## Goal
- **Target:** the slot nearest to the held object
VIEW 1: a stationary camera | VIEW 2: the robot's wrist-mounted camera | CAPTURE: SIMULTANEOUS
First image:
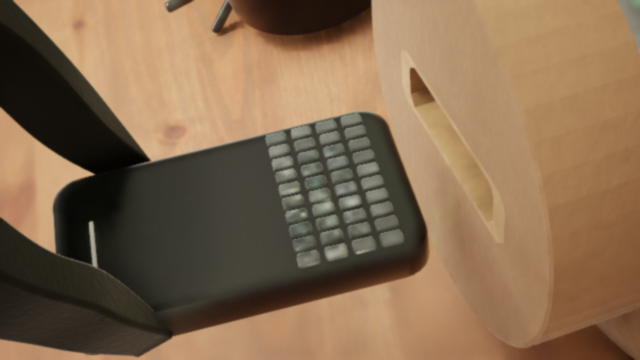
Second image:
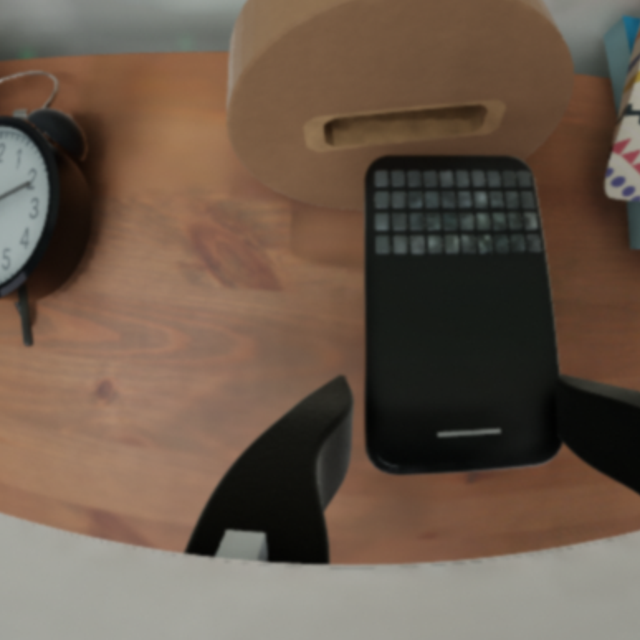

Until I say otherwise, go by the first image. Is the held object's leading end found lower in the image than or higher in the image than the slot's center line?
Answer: Lower

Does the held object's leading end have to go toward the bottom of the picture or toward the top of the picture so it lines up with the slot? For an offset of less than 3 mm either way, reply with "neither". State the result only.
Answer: Up

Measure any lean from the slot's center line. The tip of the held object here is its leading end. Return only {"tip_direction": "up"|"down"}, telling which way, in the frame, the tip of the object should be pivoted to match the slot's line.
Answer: {"tip_direction": "up"}

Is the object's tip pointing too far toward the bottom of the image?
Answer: Yes

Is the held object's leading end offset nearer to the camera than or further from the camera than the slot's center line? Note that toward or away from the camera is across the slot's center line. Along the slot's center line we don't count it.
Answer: Nearer

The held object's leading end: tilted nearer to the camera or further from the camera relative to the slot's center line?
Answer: Nearer

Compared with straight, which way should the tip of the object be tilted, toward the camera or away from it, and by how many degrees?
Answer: Away from the camera, 7°
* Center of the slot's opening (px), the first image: [449, 141]
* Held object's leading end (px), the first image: [408, 183]
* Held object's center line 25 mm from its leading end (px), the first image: [322, 204]
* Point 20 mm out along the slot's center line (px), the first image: [385, 161]
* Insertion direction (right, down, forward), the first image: [0.94, -0.29, 0.17]
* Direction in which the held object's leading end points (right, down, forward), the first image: [0.97, -0.24, 0.05]
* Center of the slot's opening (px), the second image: [406, 125]
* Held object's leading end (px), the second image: [447, 161]
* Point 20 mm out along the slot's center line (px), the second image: [417, 172]
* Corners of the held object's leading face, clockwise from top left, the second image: [376, 151], [521, 153], [512, 171], [375, 170]
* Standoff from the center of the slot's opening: 17 mm
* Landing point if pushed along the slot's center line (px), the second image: [437, 121]
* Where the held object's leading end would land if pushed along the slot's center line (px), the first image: [465, 165]

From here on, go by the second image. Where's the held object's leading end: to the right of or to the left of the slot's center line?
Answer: Right

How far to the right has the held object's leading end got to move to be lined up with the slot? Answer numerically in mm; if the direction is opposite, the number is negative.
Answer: -11
